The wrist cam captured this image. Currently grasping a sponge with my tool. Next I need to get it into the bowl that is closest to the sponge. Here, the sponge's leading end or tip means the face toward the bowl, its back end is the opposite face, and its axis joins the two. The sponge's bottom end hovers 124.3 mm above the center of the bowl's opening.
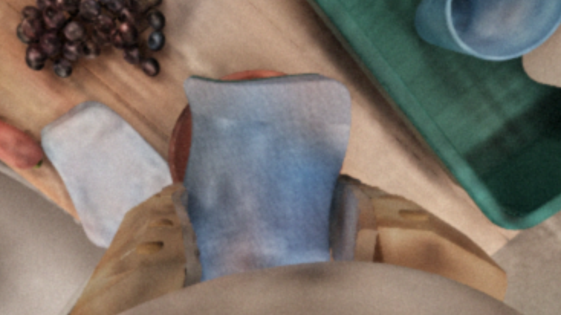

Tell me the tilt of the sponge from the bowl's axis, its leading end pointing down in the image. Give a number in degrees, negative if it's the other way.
-3
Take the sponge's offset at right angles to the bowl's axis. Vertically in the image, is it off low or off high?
High
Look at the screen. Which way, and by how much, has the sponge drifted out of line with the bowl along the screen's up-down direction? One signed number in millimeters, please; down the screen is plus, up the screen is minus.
-14.8 mm
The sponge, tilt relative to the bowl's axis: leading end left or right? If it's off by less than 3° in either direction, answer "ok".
ok
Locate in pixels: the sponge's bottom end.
(258, 191)
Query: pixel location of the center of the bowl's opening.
(254, 158)
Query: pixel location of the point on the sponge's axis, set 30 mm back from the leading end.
(260, 218)
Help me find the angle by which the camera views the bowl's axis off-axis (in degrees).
15°
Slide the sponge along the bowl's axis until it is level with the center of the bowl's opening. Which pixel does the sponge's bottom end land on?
(253, 142)
